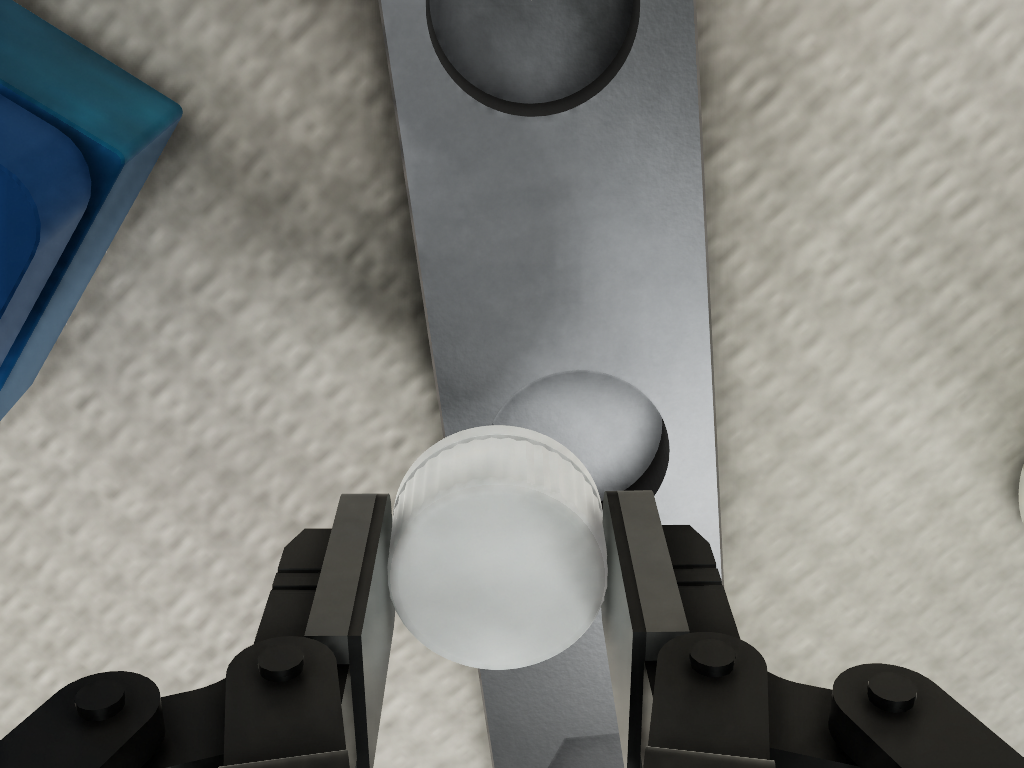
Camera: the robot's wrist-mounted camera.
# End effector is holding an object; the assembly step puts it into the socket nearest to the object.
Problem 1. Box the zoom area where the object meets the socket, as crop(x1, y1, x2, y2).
crop(220, 178, 810, 768)
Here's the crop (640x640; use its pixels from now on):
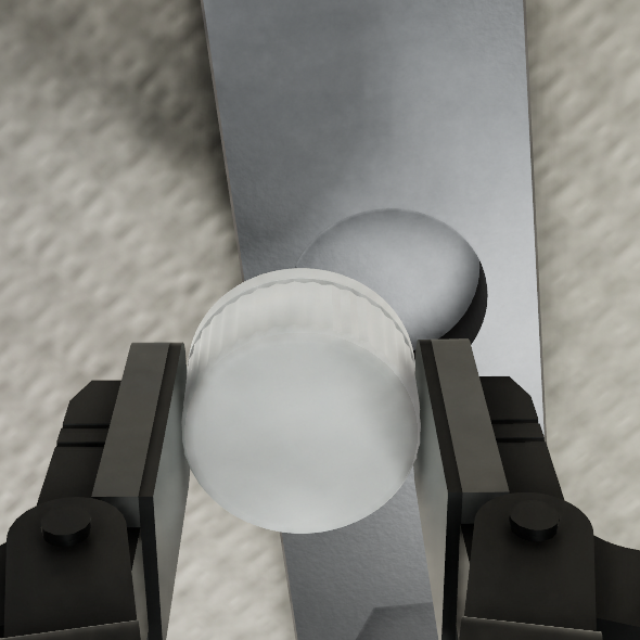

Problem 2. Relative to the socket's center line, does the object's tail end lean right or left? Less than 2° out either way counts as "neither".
neither

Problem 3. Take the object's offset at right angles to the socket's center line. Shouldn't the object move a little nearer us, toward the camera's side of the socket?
No

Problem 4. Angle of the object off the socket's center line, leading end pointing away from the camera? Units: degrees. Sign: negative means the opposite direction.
+1

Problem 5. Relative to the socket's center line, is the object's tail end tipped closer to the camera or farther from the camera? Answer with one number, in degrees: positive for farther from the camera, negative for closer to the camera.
-1

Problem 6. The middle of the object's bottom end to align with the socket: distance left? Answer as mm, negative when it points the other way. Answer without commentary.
-13.8
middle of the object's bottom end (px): [301, 370]
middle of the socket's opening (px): [387, 300]
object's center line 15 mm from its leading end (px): [301, 425]
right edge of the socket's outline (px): [487, 293]
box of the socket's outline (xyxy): [288, 209, 487, 385]
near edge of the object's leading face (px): [293, 267]
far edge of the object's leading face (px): [309, 466]
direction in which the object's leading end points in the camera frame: [-0.01, -0.38, 0.92]
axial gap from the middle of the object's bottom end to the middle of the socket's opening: 31.1 mm
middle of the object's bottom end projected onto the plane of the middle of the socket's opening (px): [301, 273]
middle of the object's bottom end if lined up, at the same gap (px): [400, 399]
